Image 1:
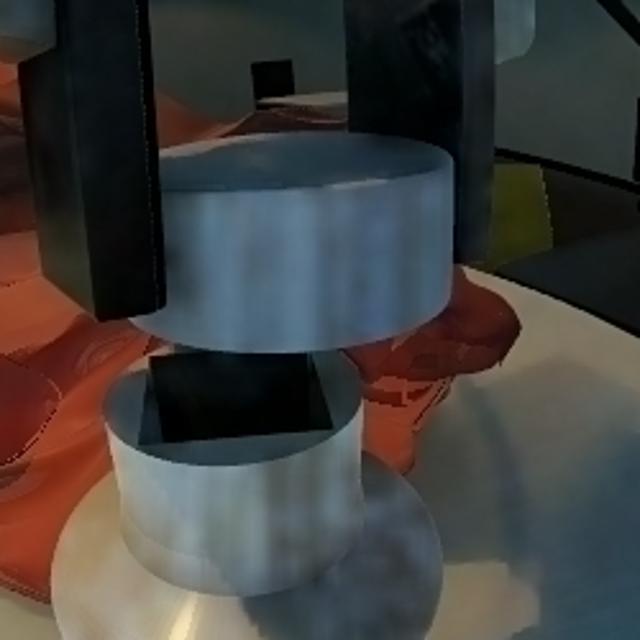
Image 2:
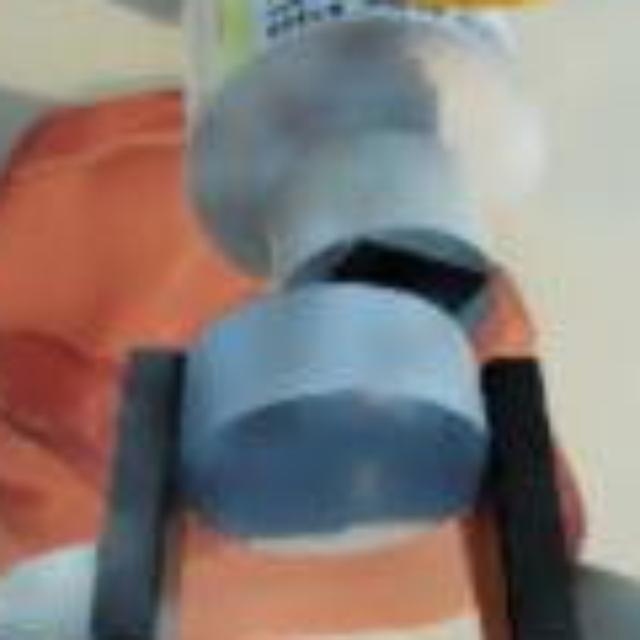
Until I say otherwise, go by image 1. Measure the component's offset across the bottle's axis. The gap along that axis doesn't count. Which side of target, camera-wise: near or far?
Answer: Far.
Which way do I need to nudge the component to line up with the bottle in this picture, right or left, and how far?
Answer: Left, 7.3 mm
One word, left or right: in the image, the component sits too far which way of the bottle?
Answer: right
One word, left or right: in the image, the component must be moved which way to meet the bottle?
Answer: left
